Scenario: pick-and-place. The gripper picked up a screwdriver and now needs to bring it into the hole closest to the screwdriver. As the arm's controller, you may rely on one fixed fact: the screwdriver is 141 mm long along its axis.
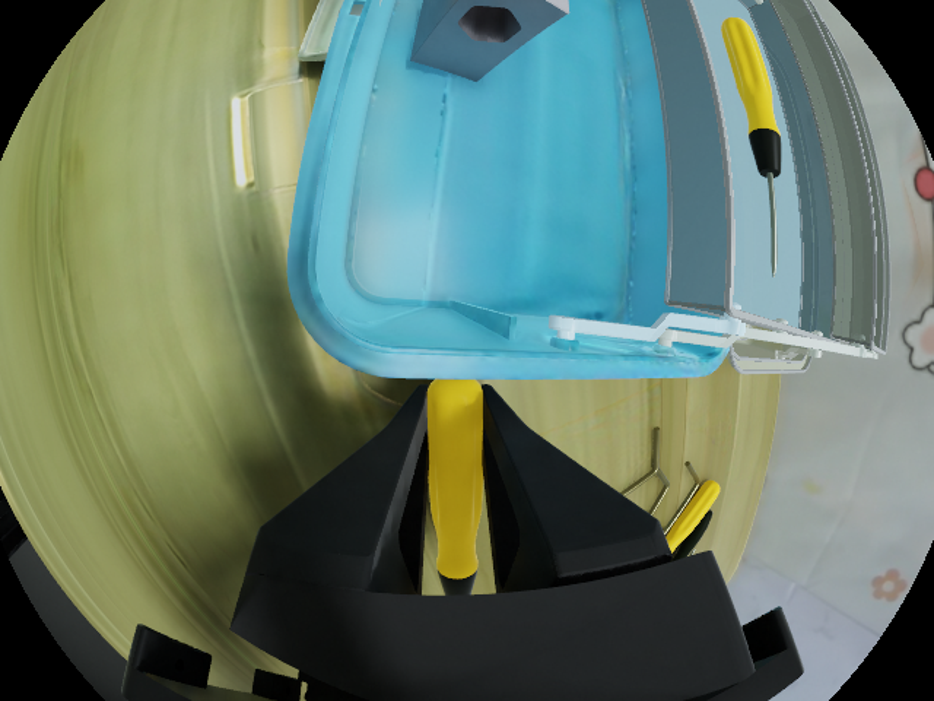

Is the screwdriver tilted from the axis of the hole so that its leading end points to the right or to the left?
Left

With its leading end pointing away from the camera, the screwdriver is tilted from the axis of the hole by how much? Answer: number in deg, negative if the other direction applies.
-0.9

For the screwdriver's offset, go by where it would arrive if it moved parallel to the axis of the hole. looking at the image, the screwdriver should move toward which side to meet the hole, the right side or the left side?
the right side

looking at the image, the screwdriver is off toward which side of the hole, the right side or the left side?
the left side

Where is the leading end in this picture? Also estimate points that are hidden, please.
[454, 375]

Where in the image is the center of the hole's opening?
[489, 25]

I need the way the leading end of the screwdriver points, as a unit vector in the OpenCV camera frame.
[0.00, -0.99, -0.16]

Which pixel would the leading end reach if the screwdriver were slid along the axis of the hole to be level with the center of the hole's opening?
[484, 23]

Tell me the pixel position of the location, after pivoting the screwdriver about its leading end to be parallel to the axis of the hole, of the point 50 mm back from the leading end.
[445, 513]
